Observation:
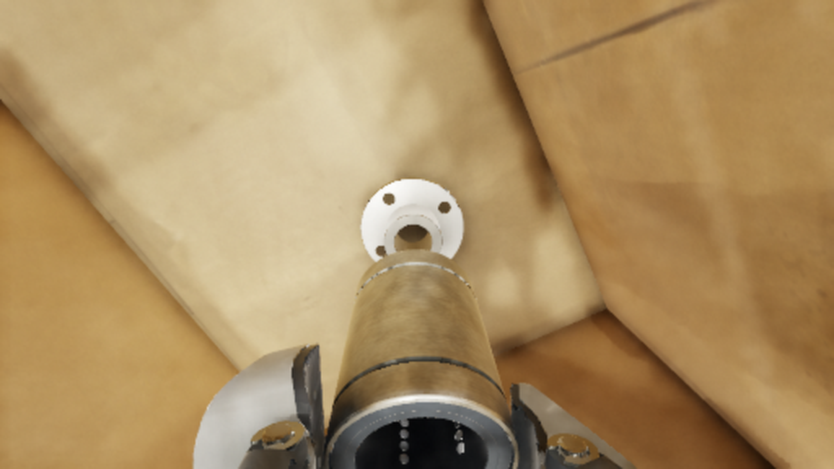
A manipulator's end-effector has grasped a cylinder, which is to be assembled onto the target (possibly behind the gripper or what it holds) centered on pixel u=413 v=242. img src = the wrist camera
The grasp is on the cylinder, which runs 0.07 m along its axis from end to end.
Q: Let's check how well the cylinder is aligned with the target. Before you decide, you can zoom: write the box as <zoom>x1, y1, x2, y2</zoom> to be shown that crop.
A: <zoom>210, 69, 610, 469</zoom>
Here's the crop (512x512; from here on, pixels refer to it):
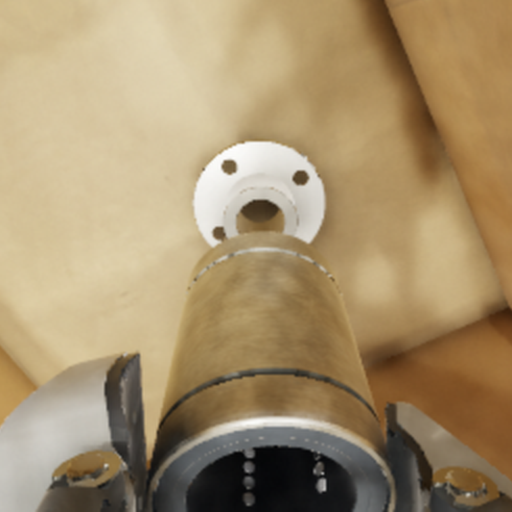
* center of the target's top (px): x=260, y=223
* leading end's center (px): x=262, y=296
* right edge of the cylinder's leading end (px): x=337, y=292
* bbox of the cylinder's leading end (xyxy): [186, 230, 337, 353]
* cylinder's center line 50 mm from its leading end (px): x=268, y=422
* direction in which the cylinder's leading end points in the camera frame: [-0.03, -0.45, 0.89]
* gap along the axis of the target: 24 mm
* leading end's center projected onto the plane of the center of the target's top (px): x=261, y=266
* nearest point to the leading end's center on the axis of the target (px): x=262, y=248
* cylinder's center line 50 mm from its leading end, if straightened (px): x=267, y=401
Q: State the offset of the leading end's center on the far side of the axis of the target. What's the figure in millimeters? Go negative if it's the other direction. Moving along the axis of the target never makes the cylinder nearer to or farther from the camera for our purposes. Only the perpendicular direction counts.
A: 18
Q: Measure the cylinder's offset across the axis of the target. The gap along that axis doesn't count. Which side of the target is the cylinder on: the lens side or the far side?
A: the far side
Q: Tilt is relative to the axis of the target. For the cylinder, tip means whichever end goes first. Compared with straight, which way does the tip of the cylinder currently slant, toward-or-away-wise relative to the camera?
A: Toward the camera
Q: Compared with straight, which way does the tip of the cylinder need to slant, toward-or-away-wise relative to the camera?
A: Away from the camera
